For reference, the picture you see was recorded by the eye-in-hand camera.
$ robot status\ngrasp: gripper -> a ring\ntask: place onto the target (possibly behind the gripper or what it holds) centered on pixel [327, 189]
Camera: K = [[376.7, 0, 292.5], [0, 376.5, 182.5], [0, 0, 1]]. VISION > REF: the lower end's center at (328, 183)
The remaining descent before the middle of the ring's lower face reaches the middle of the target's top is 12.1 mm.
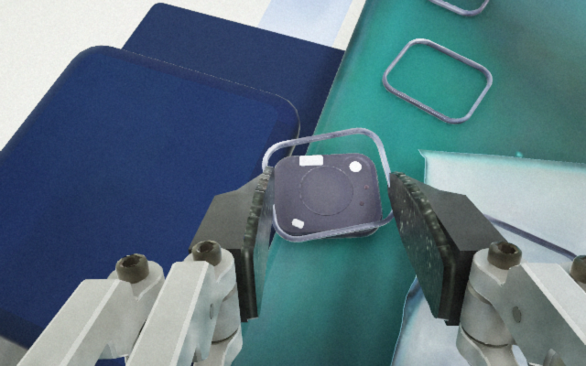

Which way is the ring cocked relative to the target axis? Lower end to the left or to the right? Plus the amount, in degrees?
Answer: 1.2° left
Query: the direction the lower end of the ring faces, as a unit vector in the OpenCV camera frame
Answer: [0.03, 0.30, 0.95]
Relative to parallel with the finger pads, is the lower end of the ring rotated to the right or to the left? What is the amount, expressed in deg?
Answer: Can't tell exactly from this view: probably between 10.0° left and 23.0° right. I'd look again from closer, or from another side.
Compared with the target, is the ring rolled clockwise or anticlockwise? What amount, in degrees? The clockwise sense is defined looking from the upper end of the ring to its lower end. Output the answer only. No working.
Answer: 10.7° anticlockwise
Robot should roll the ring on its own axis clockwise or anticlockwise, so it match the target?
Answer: clockwise
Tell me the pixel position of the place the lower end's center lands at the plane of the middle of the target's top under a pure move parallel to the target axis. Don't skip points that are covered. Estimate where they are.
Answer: (327, 196)
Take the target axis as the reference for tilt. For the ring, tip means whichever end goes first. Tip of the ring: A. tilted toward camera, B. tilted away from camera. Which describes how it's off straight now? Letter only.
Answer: B
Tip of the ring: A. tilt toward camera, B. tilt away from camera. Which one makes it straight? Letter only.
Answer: A
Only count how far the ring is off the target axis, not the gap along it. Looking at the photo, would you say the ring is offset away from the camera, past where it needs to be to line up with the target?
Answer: No
